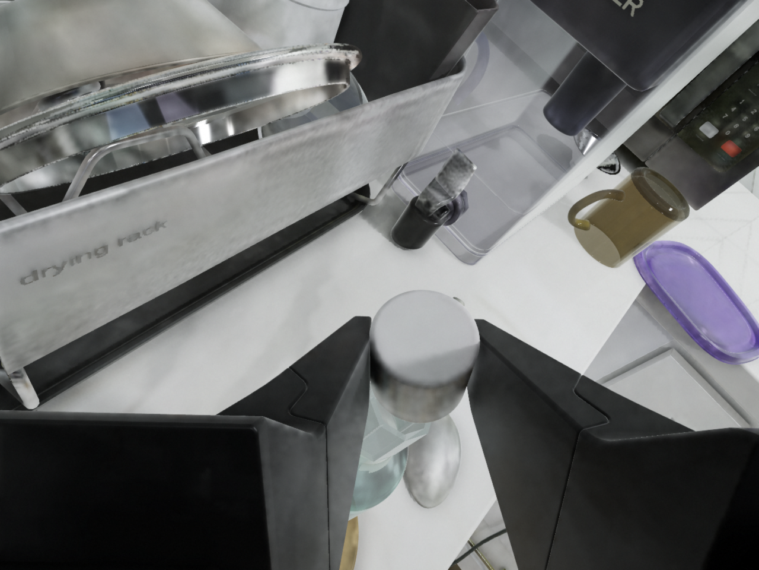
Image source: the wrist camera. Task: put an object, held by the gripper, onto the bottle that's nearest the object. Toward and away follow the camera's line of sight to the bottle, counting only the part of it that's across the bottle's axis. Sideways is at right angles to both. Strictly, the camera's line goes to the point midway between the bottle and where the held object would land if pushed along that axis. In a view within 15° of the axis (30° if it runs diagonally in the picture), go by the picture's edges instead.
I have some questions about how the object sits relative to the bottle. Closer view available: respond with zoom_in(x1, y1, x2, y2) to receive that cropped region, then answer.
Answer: zoom_in(360, 270, 570, 480)
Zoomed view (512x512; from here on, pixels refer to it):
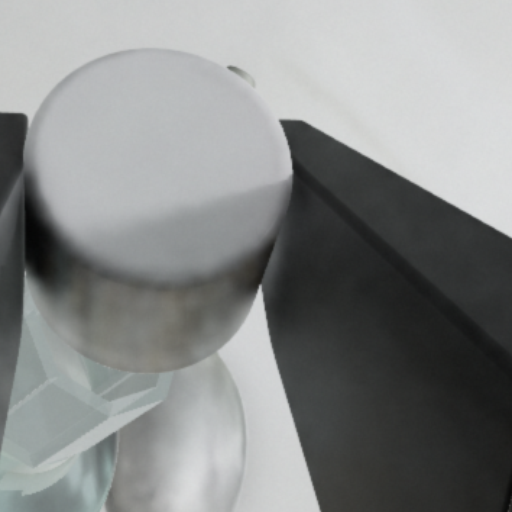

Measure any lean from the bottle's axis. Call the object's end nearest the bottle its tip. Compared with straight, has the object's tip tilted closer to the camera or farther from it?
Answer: Farther from the camera.

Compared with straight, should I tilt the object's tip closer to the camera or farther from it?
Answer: Closer to the camera.

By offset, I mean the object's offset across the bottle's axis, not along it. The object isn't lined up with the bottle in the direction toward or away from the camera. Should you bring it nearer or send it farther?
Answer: Nearer

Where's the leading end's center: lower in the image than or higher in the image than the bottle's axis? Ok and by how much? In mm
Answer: 2.9 mm higher

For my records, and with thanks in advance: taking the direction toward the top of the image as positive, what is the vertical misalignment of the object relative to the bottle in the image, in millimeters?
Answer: +2.9 mm
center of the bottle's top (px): (105, 326)
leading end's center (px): (141, 258)
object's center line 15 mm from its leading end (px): (152, 188)
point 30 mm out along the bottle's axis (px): (279, 188)
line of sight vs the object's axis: 24°
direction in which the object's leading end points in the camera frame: [0.00, 0.57, 0.82]
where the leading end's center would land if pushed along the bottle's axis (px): (109, 285)
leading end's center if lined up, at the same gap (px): (138, 300)
